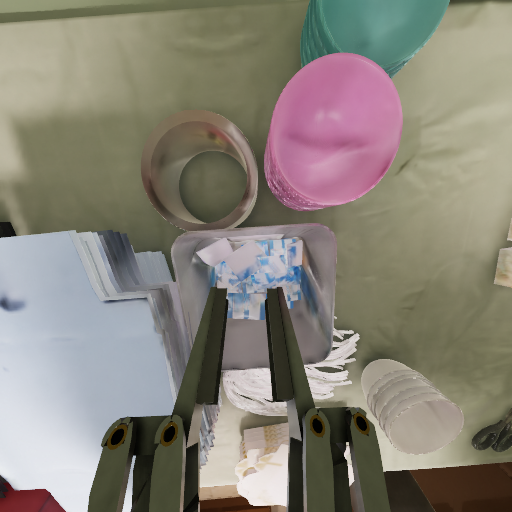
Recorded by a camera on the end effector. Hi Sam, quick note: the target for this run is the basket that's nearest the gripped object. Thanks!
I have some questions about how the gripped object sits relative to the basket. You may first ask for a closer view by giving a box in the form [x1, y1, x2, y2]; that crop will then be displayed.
[110, 160, 410, 460]
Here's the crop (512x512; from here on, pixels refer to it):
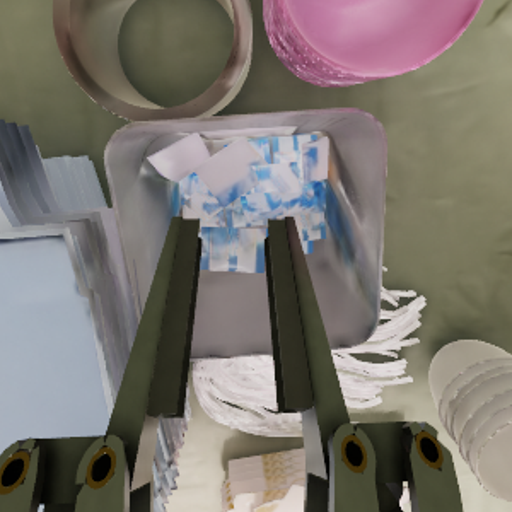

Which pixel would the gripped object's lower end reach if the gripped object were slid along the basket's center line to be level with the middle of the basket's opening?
[233, 243]

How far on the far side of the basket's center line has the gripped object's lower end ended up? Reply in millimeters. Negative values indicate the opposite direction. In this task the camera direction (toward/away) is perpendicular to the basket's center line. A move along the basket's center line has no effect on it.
-3.0

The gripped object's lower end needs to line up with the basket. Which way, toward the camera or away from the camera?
away

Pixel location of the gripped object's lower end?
[233, 248]

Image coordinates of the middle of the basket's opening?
[253, 248]

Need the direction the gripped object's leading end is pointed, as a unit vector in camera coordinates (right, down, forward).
[-0.01, -0.10, 1.00]

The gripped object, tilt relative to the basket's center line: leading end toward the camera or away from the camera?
away

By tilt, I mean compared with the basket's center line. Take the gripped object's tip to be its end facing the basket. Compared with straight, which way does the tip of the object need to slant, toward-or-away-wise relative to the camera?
Toward the camera

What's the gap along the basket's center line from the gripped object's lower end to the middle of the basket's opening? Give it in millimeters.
4.2 mm
